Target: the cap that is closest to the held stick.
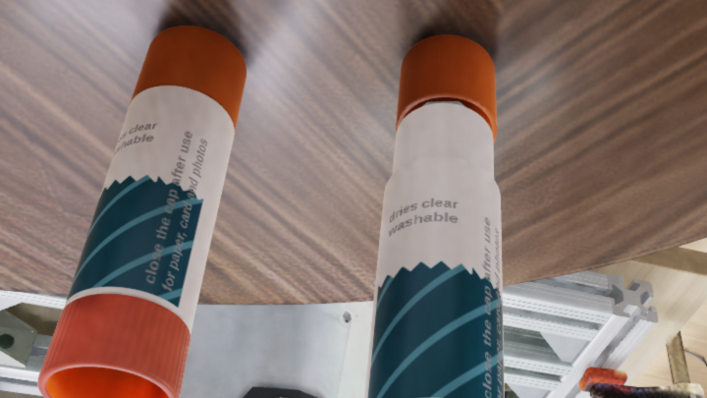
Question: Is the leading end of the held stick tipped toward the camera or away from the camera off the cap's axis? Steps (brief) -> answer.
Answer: If it were straight, the held stick would be seen about 45° from end-on
It's seen about 41° from end-on
Its back end leans 45 - 41 = 4° toward the camera, so its leading end points away from the camera
Answer: Away

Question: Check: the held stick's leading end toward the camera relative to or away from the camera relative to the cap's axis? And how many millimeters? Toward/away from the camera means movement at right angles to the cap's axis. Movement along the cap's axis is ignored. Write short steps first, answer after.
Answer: Leading end at (445, 129), cap at (446, 131)
Gap along the axis ≈ 11.2 mm
Pushed straight in, it lands at (445, 97)
Its miss has a component of 33.3 px toward the camera
Scale that way ≈ 2.86 px/mm
Offset = 33.3 / 2.86 = 11.6 mm
Answer: 11.6 mm toward

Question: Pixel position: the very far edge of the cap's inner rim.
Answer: (445, 162)

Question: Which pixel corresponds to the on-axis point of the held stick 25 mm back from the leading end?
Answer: (442, 204)

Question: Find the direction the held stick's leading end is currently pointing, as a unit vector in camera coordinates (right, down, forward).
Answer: [0.00, -0.77, 0.64]

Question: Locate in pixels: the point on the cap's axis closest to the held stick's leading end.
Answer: (445, 162)
